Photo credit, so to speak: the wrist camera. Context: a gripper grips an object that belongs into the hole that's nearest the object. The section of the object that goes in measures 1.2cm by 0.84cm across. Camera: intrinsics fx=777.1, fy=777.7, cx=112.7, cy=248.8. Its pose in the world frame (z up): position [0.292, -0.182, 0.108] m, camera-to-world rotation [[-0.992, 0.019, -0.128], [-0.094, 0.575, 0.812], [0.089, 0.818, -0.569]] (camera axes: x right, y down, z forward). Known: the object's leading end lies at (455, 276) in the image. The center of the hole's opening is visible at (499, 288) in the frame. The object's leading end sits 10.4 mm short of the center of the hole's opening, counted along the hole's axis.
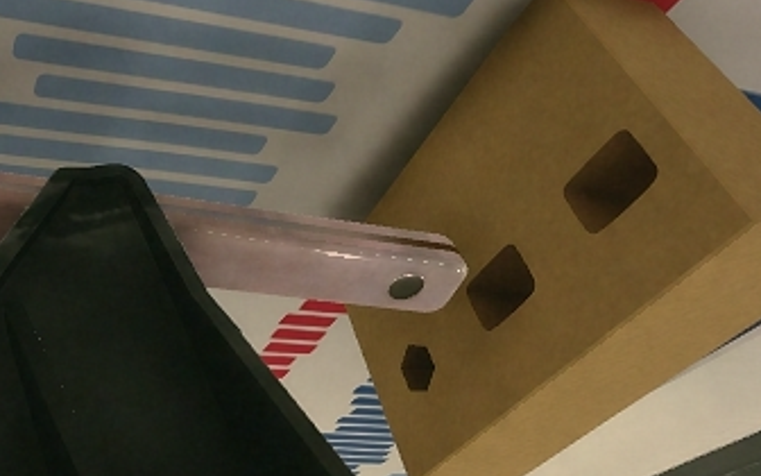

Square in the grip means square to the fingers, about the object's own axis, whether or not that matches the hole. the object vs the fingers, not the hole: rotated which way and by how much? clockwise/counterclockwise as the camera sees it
counterclockwise, 13.5°

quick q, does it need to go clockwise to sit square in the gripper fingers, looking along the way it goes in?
yes

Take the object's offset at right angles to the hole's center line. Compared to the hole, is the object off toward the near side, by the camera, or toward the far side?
Toward the near side, 1.4 mm.

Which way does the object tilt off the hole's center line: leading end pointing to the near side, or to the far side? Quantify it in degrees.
Near side, 2.5°

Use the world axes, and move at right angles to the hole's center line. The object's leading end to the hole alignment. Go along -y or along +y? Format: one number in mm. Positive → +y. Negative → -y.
1.9

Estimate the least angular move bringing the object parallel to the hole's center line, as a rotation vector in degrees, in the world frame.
[-1, -3, -1]

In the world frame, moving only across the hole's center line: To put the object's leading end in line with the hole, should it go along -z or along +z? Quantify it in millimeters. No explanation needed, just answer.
+z, 0.3 mm

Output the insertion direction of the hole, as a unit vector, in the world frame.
[-0.98, 0.18, 0.00]

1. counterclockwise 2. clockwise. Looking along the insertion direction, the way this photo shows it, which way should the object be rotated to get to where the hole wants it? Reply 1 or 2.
2

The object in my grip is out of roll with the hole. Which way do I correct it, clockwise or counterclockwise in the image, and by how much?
Clockwise, by 8.5°.

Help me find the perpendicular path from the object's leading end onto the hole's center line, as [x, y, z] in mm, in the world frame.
[0.3, 1.9, 0.3]

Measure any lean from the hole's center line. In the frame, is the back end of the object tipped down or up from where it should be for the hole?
up

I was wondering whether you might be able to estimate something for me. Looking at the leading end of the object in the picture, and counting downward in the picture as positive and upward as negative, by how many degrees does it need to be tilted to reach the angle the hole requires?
-1.9°
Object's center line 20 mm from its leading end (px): (348, 263)
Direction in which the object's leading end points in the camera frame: [0.97, 0.12, 0.23]
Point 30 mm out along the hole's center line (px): (347, 275)
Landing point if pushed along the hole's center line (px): (505, 281)
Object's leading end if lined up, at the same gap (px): (448, 284)
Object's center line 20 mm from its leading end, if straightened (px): (350, 267)
